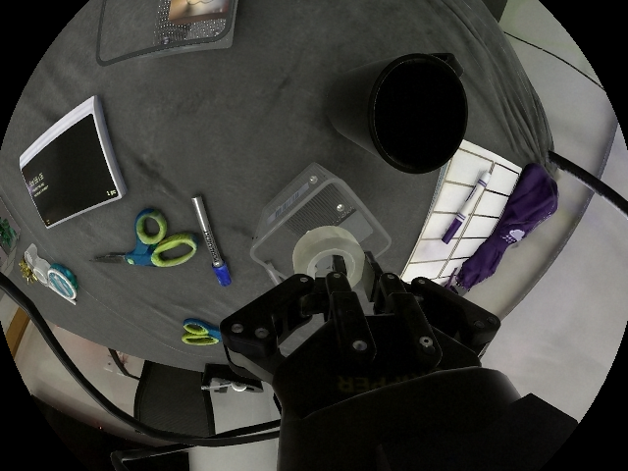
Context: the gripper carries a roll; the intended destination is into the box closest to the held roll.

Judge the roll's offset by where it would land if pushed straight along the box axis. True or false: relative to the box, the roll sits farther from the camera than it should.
False
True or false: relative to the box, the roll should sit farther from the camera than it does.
True
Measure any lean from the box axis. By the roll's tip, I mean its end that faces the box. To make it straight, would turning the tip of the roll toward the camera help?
Yes
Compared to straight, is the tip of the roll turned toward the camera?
No
